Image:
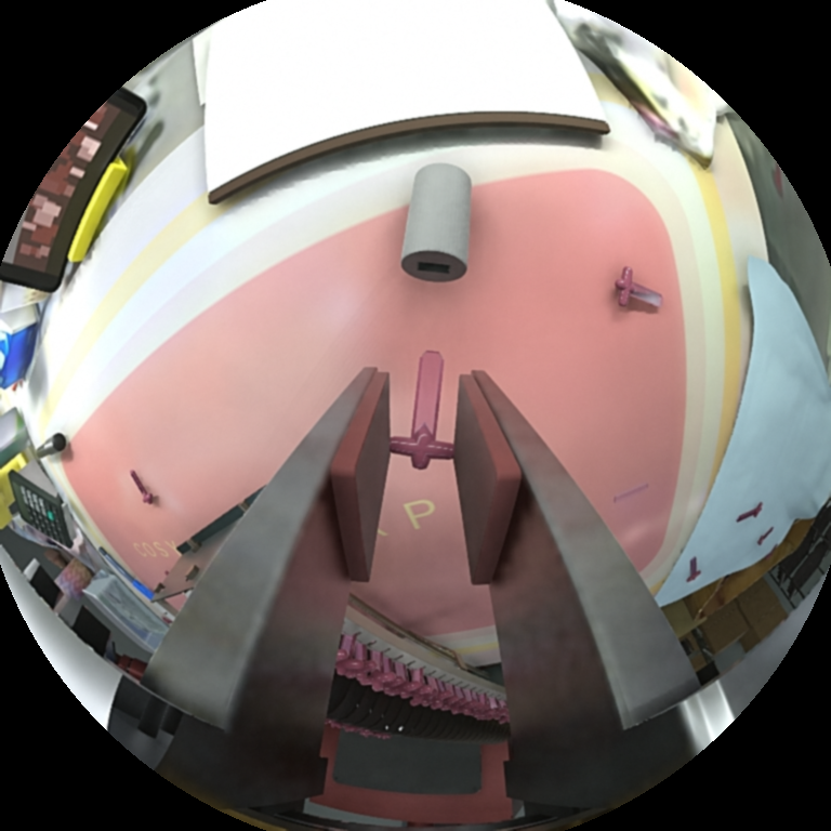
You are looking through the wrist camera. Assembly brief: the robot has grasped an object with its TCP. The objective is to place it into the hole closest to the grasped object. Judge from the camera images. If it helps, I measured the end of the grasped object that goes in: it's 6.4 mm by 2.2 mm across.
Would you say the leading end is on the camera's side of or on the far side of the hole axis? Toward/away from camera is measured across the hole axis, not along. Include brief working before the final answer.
Leading end at (432, 351), hole at (433, 267)
Gap along the axis ≈ 27.8 mm
Pushed straight in, it lands at (441, 261)
Its miss has a component of 7.2 px towards the camera
Scale that way ≈ 1.63 px/mm
Offset = 7.2 / 1.63 = 4.4 mm
Answer: Camera's side
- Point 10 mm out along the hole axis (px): (430, 296)
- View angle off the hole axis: 61 degrees
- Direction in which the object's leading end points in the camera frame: [0.11, -0.99, 0.01]
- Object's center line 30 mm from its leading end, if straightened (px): (420, 465)
